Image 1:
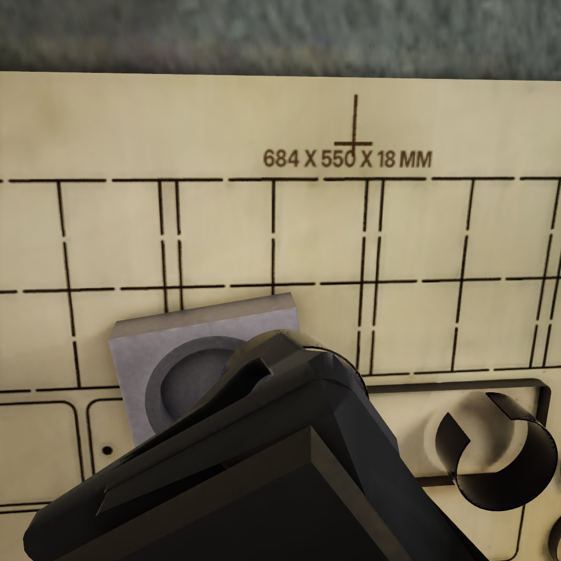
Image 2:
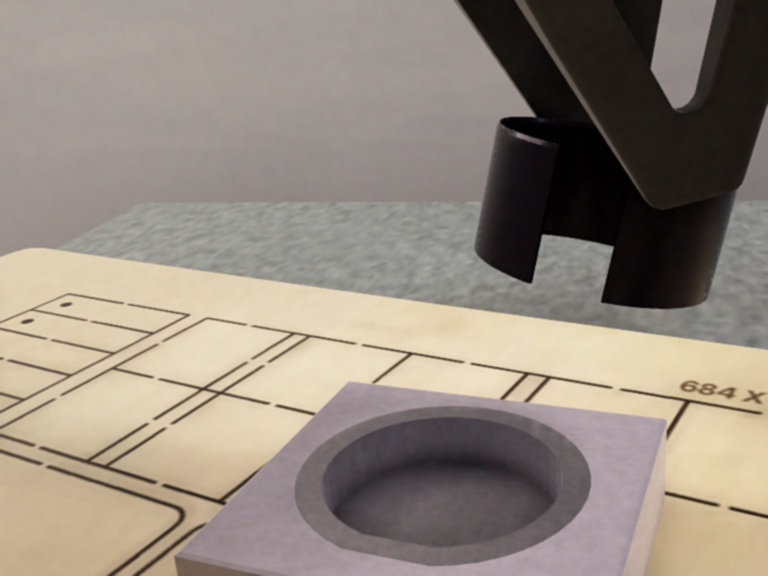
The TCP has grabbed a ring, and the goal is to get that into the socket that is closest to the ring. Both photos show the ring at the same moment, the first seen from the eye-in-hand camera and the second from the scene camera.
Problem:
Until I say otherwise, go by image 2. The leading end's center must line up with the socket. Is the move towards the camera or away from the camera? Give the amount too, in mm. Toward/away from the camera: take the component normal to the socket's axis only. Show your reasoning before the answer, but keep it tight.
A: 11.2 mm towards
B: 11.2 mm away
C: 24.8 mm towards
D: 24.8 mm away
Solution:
Image 2: leading end at [589, 266], socket at [440, 474]
Image 1: leading end at [280, 392], socket at [216, 401]
Let g be the gap along the axis, d the offset away from image 2's camera, and s the offset to the right in image 2
s ≈ 29.2 mm
In image 2 it looks 36.5 mm out along the axis: 0.85 g + 0.52 d - 0.05 s = 36.5
In image 1 it looks -2.1 mm out along the axis: 0.48 g - 0.79 d - 0.39 s = -2.1
Solving: g = 37.8 mm, d = 11.2 mm
So: A
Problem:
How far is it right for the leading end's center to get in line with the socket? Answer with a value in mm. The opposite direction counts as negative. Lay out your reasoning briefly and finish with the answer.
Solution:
Leading end at [589, 266], socket at [440, 474]
Gap along the axis ≈ 37.6 mm
Pushed straight in, it lands at [589, 444]
Its miss has a component of 149.5 px right
Scale that way ≈ 5.12 px/mm
Offset = 149.5 / 5.12 = 29.2 mm
So: -29.2
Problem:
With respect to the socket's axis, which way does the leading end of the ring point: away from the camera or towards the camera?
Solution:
towards
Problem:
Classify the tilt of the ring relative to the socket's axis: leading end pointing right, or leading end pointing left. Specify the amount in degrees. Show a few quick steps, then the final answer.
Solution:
Leading end at [589, 266]
20 mm back along its center line: [613, 161]
If it were straight, that would be at [588, 161]
The difference has a component of 25.0 px right
At about 5.68 px/mm, that's 25.0 / 5.68 = 4.4 mm
Its tail end leans asin(4.4 / 20) = 13° that way, so its leading end points left
So: left, 13 degrees
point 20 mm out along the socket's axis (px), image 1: [216, 427]
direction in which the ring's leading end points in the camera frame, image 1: [-0.29, -0.13, 0.95]
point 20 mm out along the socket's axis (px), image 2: [434, 381]
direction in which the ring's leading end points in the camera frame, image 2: [-0.15, 0.94, 0.31]
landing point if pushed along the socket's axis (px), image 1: [269, 348]
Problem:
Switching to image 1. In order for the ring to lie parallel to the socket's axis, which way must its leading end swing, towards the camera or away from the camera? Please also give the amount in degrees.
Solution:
towards, 7 degrees
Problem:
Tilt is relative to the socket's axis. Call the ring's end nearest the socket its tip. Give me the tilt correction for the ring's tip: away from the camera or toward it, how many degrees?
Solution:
Toward the camera, 7°
